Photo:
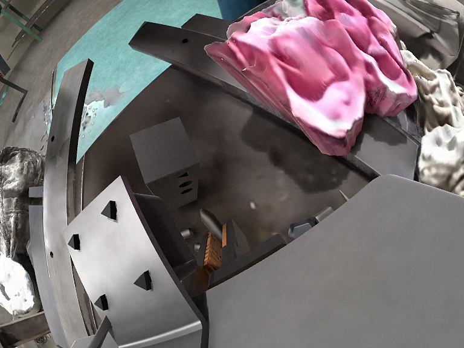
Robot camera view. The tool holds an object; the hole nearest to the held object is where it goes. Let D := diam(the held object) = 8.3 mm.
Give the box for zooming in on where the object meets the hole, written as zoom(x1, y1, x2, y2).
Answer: zoom(150, 140, 270, 260)
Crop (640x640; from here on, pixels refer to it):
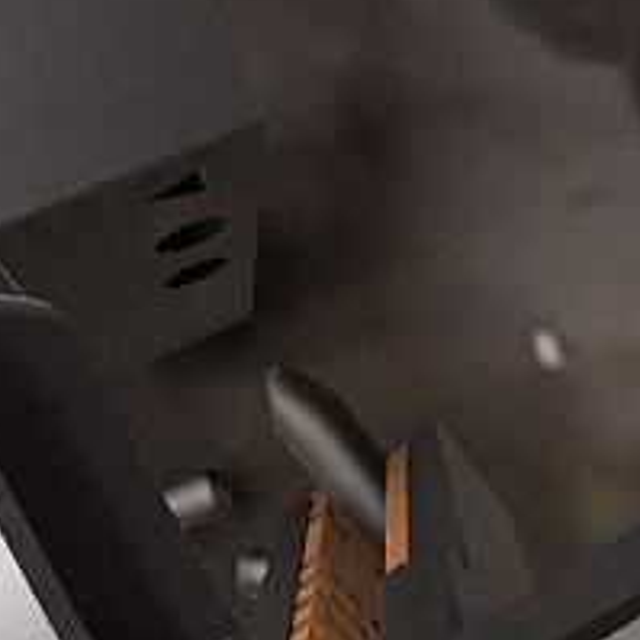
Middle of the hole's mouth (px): [191, 235]
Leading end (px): [274, 369]
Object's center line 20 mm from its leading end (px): [379, 501]
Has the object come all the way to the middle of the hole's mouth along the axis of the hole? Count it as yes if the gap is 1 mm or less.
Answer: No
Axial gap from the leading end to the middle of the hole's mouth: 18.6 mm
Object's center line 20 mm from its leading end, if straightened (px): [350, 531]
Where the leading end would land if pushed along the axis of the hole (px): [208, 222]
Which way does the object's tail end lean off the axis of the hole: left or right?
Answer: Right
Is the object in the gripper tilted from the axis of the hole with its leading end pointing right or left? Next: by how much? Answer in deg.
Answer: Left, 13°
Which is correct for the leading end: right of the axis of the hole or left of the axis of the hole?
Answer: Right
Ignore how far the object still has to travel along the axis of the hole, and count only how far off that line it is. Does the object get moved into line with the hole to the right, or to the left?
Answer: left
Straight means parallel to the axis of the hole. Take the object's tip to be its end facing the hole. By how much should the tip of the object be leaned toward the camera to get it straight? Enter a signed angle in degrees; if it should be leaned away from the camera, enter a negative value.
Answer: -19°
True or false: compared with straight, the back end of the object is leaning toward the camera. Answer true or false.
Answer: false
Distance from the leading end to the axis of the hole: 3.2 mm
